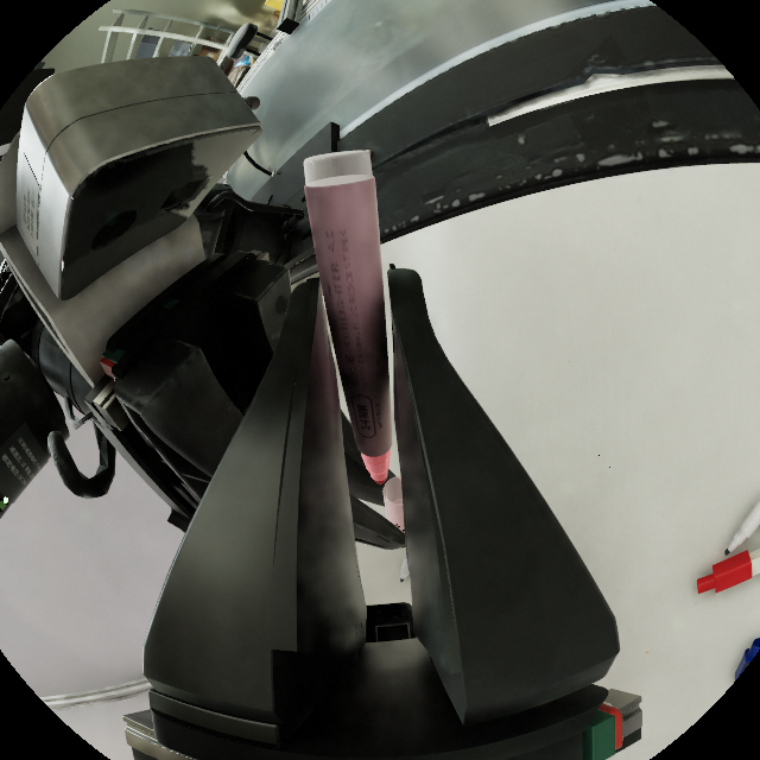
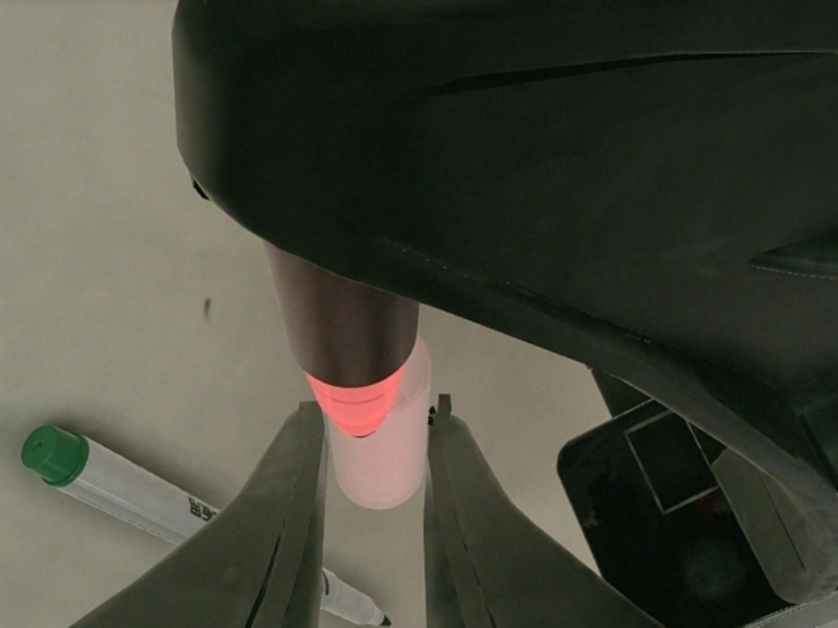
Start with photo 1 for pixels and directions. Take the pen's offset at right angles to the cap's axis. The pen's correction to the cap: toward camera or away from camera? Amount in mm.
Toward camera, 3.9 mm.

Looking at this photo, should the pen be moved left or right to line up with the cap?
It should be moved right.

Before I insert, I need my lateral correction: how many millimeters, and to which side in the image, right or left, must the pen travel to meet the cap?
7.0 mm, right
